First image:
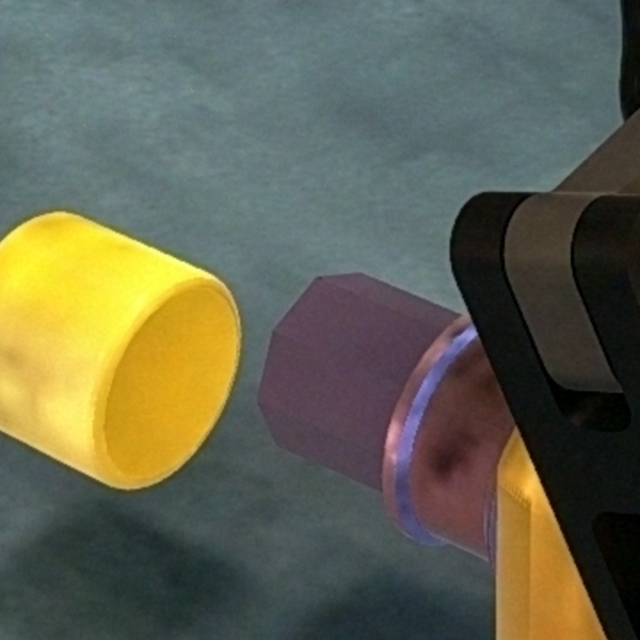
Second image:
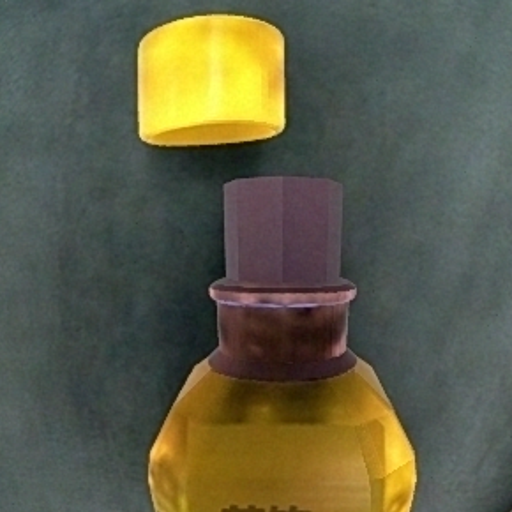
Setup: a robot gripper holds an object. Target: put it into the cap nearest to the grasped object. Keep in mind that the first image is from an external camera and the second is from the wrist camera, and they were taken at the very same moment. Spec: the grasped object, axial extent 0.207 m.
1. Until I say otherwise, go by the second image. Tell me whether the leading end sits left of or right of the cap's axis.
Right
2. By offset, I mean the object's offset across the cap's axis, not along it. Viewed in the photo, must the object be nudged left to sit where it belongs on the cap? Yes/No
Yes
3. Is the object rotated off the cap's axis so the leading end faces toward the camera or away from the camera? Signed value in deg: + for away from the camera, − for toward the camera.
+1
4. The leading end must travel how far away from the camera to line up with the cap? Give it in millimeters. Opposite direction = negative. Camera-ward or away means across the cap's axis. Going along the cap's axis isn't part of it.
+2.6
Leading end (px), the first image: (317, 358)
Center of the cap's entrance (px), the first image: (170, 384)
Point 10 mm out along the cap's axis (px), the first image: (231, 413)
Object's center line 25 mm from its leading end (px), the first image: (472, 427)
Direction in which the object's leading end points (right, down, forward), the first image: [-0.80, -0.35, 0.49]
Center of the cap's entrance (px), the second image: (211, 135)
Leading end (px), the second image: (283, 181)
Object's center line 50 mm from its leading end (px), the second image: (282, 391)
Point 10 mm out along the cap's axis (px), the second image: (212, 176)
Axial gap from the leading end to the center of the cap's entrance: 11.9 mm
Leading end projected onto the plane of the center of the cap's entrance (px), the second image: (283, 130)
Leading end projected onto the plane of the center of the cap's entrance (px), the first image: (245, 324)
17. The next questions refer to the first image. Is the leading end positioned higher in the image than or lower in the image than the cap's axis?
Higher
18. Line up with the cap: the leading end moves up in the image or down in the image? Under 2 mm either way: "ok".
Down
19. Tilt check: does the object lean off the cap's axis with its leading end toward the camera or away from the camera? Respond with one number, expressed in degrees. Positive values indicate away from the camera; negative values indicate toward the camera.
+1
